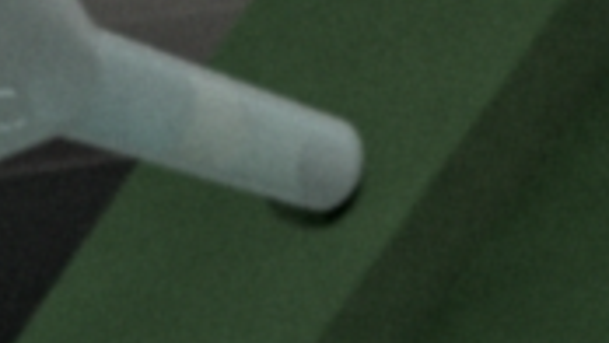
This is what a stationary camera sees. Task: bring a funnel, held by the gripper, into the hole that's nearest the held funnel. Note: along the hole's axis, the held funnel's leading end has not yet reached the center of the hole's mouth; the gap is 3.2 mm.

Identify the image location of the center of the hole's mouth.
(310, 174)
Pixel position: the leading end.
(325, 164)
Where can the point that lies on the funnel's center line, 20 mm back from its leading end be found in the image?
(202, 123)
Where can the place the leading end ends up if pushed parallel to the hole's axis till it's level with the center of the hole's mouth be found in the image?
(337, 167)
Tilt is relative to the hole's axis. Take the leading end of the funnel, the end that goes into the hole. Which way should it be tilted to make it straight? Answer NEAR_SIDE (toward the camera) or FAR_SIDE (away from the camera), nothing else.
FAR_SIDE
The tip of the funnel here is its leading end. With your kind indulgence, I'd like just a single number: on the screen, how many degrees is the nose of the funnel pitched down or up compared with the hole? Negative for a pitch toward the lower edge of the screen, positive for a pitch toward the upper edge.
-5°
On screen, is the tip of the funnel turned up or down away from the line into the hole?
down
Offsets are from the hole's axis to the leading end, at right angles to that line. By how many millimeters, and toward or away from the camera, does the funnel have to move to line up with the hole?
3 mm away from the camera.
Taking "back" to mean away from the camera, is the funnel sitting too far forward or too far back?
too far forward
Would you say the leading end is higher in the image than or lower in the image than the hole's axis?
Higher
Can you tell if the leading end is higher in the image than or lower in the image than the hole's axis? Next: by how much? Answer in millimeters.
Higher, 1 mm
